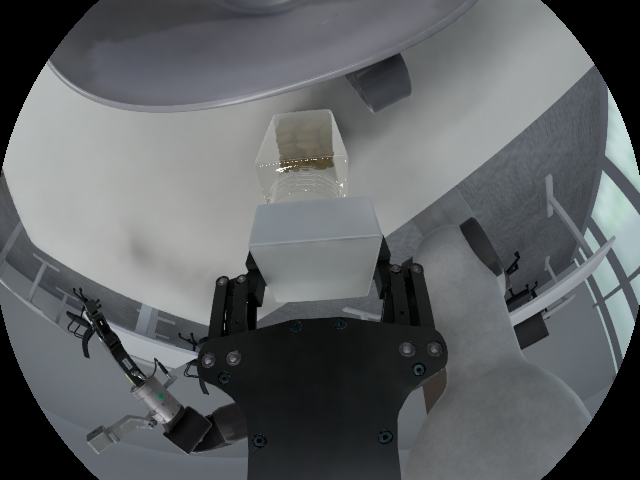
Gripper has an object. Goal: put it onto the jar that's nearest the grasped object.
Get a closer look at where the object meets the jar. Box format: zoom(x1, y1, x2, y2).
zoom(220, 140, 390, 310)
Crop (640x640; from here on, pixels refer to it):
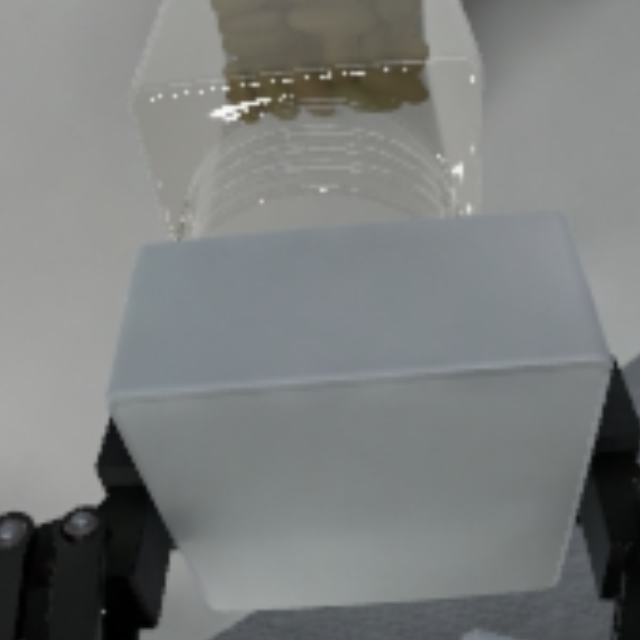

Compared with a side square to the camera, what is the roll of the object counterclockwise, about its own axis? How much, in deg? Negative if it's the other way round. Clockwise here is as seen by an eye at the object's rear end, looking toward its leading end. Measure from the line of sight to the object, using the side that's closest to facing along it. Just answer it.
2

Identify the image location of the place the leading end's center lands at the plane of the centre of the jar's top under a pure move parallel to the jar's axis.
[362, 325]

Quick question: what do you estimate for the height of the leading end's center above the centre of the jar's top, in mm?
9.1 mm

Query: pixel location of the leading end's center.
[364, 368]

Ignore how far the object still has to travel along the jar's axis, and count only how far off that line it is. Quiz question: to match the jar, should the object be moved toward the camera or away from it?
Toward it

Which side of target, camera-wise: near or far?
Far.

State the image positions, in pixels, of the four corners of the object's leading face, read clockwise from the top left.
[131, 243], [570, 208], [535, 460], [218, 483]

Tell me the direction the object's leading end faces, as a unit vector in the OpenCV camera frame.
[-0.05, -0.76, 0.65]

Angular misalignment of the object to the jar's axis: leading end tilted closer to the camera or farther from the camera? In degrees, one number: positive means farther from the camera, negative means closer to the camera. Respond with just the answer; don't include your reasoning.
0

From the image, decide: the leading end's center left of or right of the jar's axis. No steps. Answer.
Right

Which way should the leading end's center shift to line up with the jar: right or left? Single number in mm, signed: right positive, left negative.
-6.4

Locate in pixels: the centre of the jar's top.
[320, 305]

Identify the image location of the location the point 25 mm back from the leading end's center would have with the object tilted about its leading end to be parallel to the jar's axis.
[373, 510]

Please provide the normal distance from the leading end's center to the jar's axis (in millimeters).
8.0 mm
